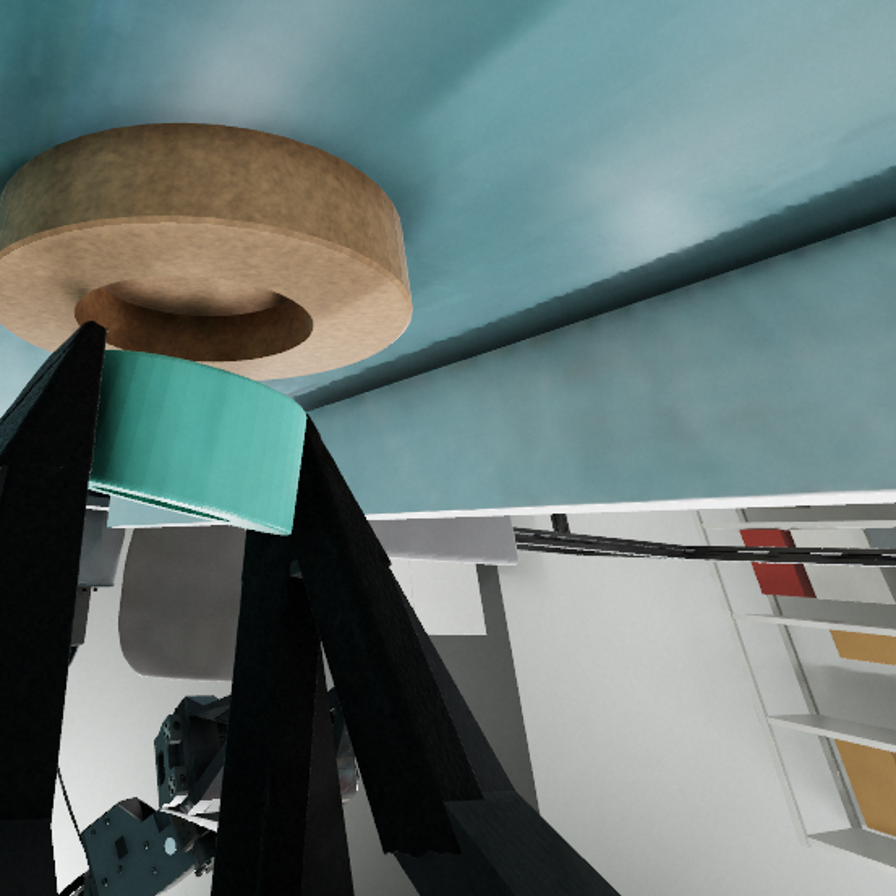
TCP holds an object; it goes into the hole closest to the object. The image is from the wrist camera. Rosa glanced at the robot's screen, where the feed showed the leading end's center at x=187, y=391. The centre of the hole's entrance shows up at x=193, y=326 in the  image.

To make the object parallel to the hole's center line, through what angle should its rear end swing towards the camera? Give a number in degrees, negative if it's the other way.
1.3
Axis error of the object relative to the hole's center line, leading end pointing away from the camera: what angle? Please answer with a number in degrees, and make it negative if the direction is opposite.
-1.3
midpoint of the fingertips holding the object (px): x=178, y=415
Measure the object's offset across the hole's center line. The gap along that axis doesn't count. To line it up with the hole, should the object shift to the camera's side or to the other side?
the other side
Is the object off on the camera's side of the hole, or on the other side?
the camera's side
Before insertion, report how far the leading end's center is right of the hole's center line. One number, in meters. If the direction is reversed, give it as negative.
0.000
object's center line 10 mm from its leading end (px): x=174, y=448
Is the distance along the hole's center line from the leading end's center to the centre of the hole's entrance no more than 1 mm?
no
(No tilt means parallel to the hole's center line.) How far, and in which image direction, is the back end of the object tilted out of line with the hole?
9.5° to the left
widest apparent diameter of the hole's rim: 239 px
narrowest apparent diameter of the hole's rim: 85 px
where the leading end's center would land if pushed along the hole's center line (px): x=192, y=322
